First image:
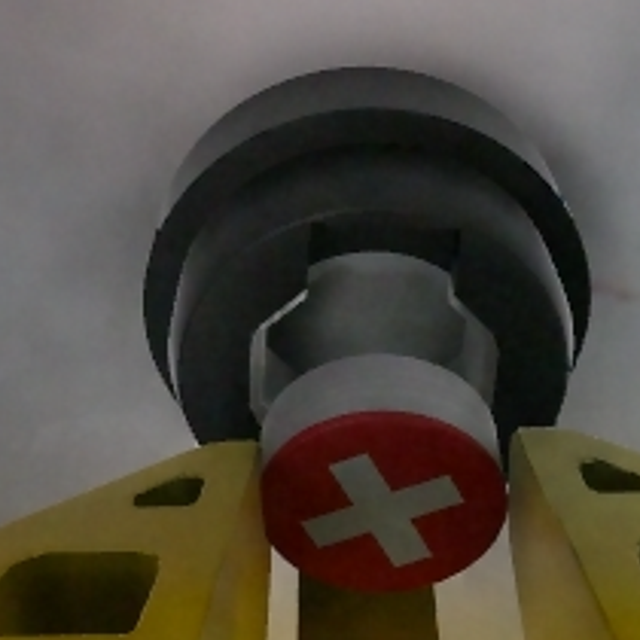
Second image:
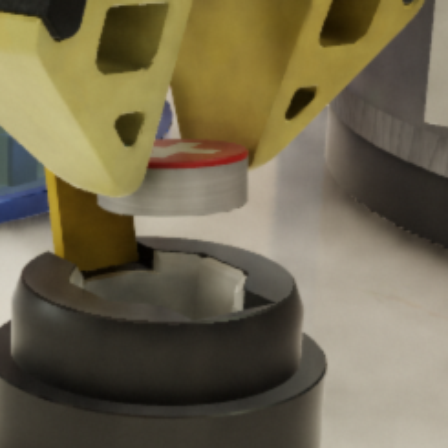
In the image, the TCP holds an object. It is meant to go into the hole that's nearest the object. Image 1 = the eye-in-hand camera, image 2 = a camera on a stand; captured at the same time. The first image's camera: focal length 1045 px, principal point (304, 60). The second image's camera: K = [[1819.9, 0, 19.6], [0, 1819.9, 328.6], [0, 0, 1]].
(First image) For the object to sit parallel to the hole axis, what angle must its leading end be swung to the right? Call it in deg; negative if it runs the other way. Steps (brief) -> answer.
Leading end at (377, 440)
10 mm back along its center line: (382, 531)
If it were straight, that would be at (385, 522)
The difference has a component of 3.5 px to the left
At about 11.75 px/mm, that's 3.5 / 11.75 = 0.3 mm
Its back end leans asin(0.3 / 10) = 2° that way, so its leading end points to the right
Answer: -2

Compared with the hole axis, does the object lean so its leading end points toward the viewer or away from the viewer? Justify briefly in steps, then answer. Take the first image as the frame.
If it were straight, the object would be seen about 41° from end-on
It's seen about 47° from end-on
Its back end leans 47 - 41 = 6° away from the viewer, so its leading end points toward the viewer
Answer: toward

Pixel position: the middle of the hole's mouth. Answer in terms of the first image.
(373, 365)

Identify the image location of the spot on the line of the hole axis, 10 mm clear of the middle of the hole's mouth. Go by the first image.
(379, 431)

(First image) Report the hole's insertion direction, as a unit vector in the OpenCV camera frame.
[0.00, -0.35, 0.94]

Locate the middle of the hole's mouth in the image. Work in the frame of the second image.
(165, 279)

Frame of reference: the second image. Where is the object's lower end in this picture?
(172, 203)

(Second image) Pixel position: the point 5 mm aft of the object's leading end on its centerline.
(172, 170)

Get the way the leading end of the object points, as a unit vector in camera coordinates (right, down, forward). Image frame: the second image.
[0.03, 0.97, 0.25]

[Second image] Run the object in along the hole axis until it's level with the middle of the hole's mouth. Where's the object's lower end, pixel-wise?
(169, 279)

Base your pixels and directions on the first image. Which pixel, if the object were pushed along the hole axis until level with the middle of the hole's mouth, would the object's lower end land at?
(370, 362)
